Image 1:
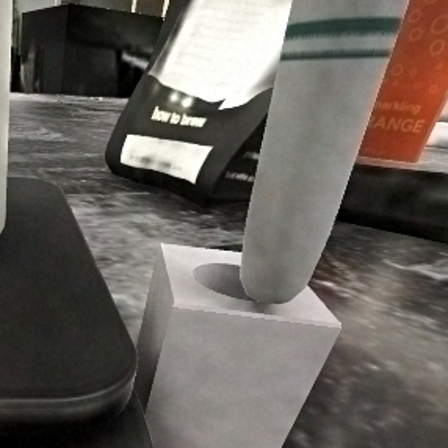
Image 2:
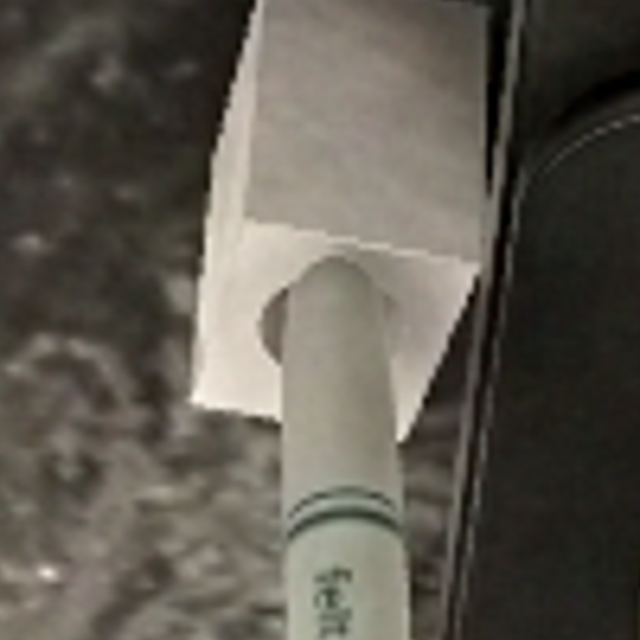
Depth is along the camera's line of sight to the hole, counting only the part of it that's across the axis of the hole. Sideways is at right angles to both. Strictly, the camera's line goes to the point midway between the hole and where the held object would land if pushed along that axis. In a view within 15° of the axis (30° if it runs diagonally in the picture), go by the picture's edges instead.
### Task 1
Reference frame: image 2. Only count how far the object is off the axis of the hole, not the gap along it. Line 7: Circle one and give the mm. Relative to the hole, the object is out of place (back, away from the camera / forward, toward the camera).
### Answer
Forward, toward the camera, 8.4 mm
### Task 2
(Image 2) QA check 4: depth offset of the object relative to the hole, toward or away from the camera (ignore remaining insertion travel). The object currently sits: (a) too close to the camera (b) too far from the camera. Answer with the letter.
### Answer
a
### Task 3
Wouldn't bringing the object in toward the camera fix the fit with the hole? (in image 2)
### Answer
No
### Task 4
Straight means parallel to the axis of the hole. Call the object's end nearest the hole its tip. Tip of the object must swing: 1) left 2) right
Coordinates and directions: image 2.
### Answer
2
